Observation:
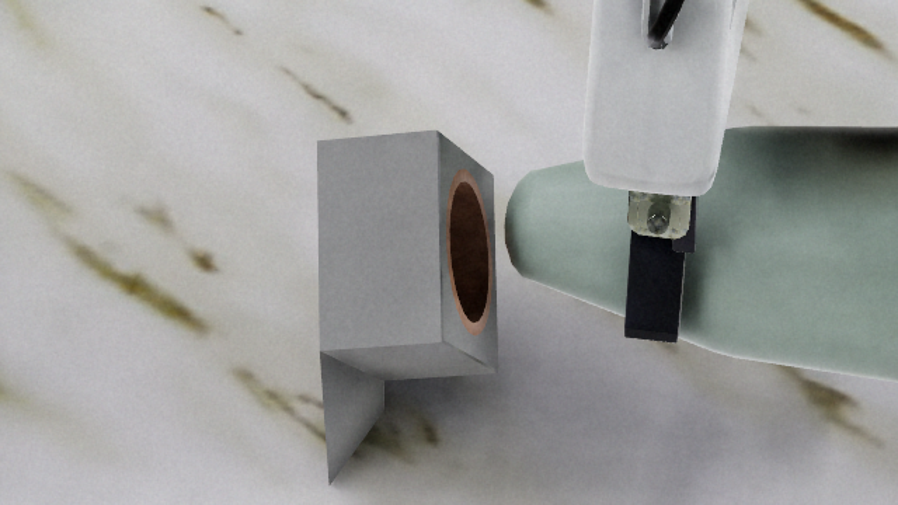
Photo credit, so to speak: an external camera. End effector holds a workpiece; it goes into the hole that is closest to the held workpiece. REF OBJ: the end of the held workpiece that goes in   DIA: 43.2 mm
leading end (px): [505, 222]
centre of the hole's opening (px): [469, 252]
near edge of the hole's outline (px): [450, 254]
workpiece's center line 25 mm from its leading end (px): [584, 228]
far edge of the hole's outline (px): [488, 250]
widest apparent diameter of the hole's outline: 142 px
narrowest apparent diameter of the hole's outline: 38 px
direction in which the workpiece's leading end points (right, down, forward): [-0.98, -0.08, 0.18]
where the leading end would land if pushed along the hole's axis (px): [479, 224]
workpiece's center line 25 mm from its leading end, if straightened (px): [582, 216]
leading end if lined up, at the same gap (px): [496, 250]
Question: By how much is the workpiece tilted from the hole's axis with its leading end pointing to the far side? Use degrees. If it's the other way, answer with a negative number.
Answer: -5
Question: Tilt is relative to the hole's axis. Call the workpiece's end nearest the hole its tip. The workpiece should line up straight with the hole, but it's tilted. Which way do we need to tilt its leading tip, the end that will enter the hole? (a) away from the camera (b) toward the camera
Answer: a
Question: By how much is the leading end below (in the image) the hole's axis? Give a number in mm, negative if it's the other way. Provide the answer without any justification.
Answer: -8.4
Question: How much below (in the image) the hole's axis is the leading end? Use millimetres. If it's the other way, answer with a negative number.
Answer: -8.4
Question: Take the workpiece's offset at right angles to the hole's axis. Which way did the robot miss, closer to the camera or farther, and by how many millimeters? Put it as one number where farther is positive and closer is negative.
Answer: +14.1 mm
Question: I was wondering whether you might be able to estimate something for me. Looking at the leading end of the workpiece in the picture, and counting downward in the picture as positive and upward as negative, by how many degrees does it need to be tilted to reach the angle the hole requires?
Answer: +9°
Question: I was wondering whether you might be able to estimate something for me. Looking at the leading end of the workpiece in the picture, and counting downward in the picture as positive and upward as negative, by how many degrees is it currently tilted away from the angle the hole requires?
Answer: -9°
